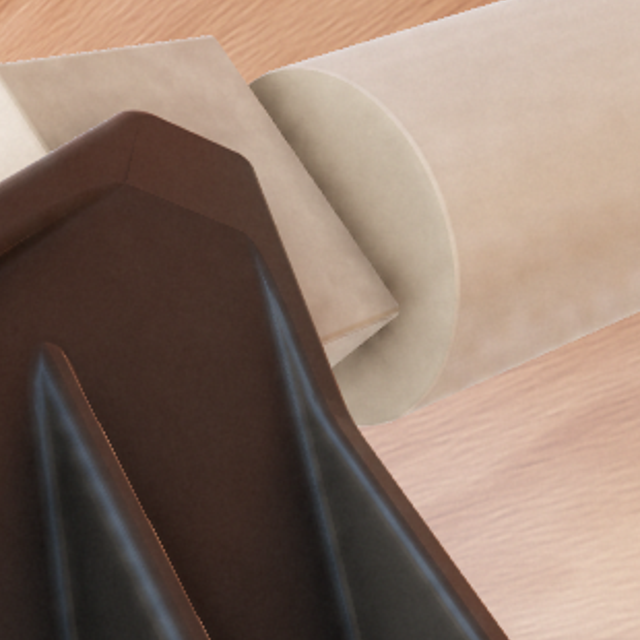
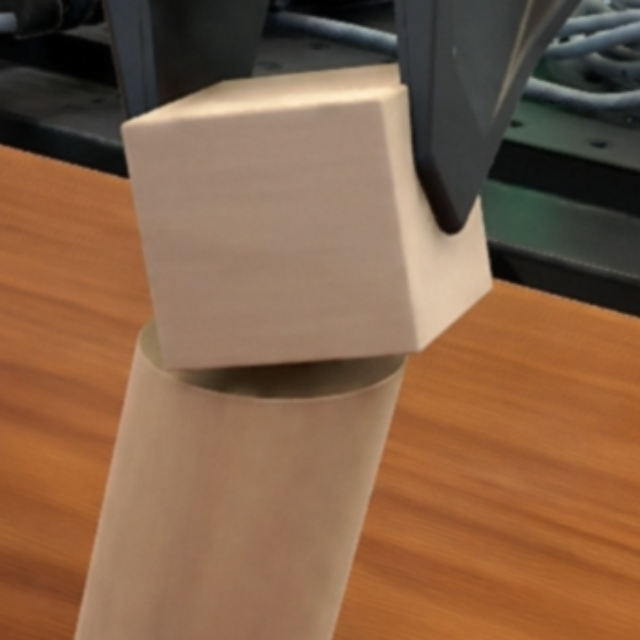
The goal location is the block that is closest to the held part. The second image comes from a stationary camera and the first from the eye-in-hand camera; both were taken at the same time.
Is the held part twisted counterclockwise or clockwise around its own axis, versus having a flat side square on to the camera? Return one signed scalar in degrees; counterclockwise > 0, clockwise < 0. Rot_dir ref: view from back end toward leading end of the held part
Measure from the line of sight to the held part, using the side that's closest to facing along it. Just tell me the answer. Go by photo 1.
19
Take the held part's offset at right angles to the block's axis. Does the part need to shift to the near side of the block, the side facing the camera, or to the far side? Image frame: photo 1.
near
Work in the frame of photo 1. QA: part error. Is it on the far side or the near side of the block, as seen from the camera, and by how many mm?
Far side, 10 mm
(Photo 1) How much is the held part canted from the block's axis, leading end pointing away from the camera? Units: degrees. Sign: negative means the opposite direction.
16
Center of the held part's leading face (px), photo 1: x=198, y=267
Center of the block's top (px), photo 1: x=318, y=249
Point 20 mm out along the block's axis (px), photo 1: x=132, y=310
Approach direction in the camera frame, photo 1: [0.73, -0.23, 0.64]
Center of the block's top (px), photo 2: x=274, y=341
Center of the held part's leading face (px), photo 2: x=334, y=330
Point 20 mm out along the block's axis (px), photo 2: x=282, y=182
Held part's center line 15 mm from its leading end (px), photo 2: x=314, y=202
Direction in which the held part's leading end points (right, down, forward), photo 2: [0.13, 0.97, 0.21]
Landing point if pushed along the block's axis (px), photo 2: x=332, y=371
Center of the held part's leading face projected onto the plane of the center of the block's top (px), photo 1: x=242, y=253
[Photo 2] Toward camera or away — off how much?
8 mm toward the camera.
